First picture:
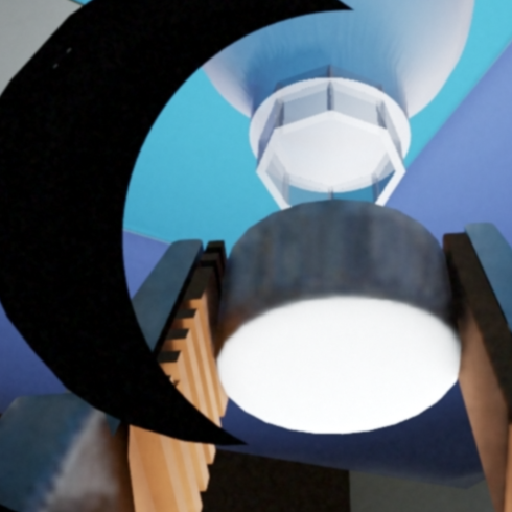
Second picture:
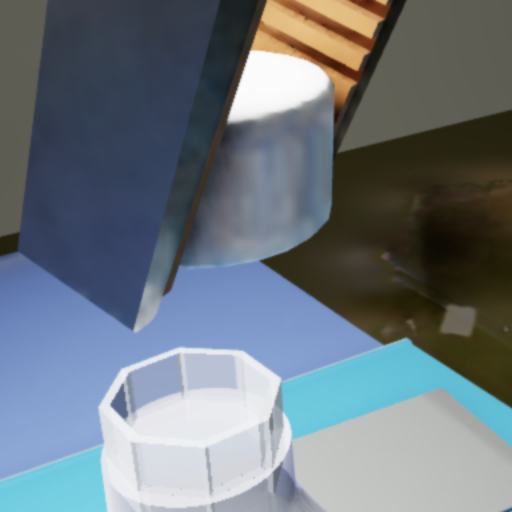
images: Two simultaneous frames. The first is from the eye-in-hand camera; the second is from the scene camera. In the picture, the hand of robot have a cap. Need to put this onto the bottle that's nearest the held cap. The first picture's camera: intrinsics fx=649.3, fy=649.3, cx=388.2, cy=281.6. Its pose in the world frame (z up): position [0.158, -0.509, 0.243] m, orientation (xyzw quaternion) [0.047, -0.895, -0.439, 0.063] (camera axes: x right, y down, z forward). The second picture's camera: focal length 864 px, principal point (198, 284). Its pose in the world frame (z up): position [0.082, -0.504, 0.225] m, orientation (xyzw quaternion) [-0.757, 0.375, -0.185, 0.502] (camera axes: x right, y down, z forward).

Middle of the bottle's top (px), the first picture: (331, 172)
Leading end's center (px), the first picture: (337, 276)
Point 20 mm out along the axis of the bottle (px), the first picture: (334, 265)
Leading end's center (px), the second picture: (201, 214)
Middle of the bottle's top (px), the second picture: (190, 392)
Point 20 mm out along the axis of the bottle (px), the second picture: (174, 255)
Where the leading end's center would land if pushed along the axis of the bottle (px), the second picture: (220, 403)
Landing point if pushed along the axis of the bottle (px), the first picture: (333, 147)
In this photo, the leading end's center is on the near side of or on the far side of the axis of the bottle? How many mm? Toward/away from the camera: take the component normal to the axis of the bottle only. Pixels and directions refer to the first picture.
5.2 mm to the near side
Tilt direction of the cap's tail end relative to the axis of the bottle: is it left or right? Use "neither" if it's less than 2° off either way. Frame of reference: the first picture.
neither
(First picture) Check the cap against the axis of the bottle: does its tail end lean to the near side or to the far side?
Near side
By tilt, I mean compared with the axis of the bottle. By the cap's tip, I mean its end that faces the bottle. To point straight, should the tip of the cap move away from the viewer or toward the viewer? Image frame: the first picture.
toward
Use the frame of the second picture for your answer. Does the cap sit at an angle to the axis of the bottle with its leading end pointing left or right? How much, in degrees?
3° left
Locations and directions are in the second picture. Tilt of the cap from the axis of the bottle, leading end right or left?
Left
